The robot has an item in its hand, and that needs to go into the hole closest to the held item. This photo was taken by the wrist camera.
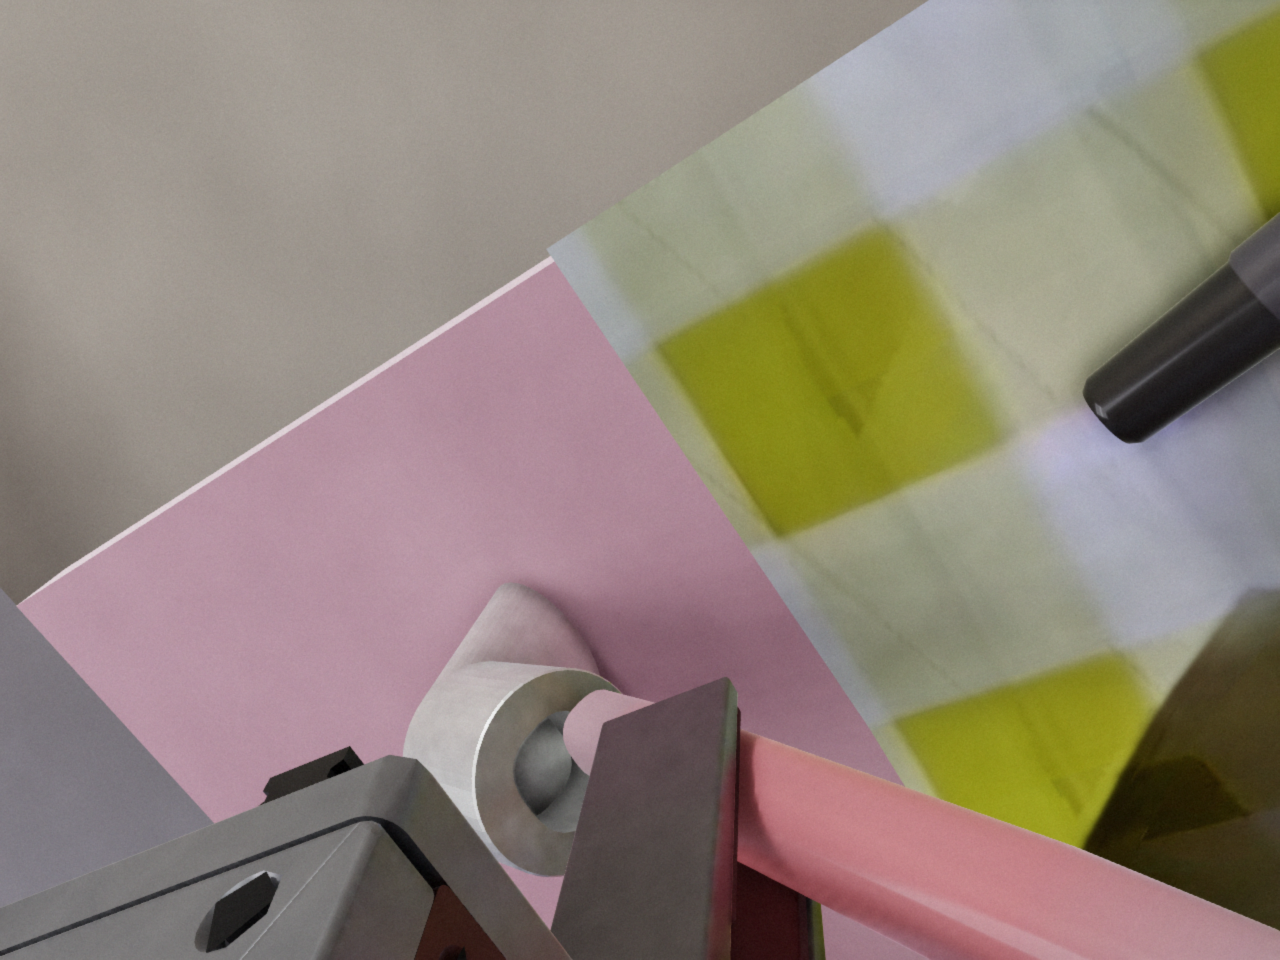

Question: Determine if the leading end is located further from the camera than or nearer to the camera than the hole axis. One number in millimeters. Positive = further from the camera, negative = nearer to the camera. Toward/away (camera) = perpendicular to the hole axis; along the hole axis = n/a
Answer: -4
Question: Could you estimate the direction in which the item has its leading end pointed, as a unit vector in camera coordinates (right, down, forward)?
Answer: [-0.55, -0.03, 0.84]
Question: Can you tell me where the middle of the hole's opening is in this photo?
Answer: (565, 771)
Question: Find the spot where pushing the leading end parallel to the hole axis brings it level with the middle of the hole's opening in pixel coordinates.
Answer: (559, 725)
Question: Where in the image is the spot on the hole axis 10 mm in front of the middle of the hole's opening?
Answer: (592, 777)
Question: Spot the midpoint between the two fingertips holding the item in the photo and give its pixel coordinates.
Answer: (708, 776)
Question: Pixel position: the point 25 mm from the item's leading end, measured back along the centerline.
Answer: (673, 765)
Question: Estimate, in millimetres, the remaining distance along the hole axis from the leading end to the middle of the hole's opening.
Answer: 14 mm
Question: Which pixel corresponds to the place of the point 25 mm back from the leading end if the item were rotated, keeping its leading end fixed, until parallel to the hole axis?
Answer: (677, 746)
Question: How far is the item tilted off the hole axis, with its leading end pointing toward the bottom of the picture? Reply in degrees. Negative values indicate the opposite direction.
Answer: -7
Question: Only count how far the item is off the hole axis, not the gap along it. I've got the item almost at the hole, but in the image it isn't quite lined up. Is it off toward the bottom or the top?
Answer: top
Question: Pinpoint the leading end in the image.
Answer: (596, 732)
